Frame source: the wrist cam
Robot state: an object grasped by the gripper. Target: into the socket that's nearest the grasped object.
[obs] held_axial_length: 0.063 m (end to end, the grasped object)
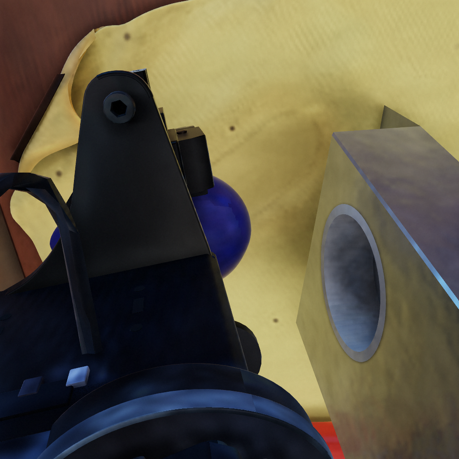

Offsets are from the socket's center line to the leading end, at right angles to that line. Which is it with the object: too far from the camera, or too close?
Too far from the camera, 18.8 mm.

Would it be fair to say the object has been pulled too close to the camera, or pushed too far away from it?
pushed

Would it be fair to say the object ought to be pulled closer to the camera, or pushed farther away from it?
pulled

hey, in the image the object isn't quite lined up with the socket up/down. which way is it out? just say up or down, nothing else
up
